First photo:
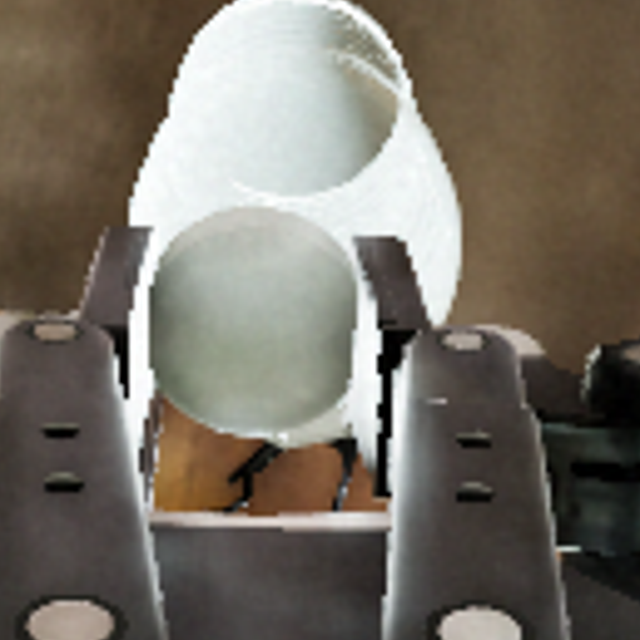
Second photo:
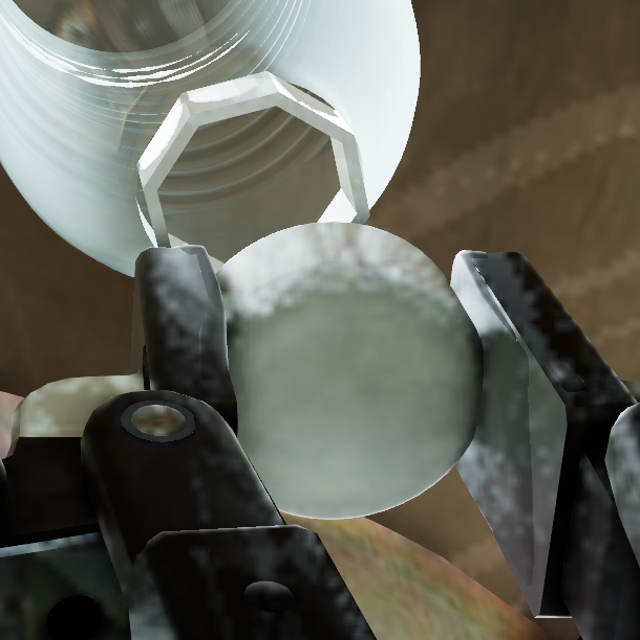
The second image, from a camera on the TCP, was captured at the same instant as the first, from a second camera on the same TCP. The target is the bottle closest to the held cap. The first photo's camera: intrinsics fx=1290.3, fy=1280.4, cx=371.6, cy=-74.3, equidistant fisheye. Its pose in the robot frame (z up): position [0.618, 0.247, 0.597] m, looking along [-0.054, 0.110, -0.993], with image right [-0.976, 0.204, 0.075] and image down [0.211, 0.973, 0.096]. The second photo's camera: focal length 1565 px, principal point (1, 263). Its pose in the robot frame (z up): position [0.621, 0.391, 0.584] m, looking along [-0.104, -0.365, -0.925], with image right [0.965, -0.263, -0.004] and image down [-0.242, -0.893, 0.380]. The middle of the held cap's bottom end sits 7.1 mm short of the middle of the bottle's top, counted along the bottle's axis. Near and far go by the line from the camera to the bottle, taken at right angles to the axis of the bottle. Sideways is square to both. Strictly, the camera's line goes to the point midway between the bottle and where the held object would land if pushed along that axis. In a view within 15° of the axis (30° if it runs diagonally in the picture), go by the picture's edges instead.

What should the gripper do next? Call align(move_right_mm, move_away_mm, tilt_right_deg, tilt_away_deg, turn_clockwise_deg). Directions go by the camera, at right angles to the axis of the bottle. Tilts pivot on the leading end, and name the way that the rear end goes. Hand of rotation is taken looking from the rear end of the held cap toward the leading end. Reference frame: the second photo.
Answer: align(-0.2, -15.5, 1, -1, 0)
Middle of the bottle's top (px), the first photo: (299, 377)
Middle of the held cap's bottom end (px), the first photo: (255, 306)
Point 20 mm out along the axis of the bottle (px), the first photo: (303, 441)
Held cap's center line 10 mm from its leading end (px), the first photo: (255, 333)
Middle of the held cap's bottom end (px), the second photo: (322, 347)
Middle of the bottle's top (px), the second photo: (257, 202)
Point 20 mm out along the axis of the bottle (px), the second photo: (287, 274)
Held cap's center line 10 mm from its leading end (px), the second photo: (339, 392)
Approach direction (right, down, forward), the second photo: [0.00, -0.38, 0.93]
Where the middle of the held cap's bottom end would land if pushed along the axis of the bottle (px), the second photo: (310, 320)
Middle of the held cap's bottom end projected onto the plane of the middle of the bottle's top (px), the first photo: (255, 287)

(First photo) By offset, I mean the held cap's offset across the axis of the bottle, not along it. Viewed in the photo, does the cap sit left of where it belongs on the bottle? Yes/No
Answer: Yes

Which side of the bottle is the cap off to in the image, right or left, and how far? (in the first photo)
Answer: Left, 6.0 mm
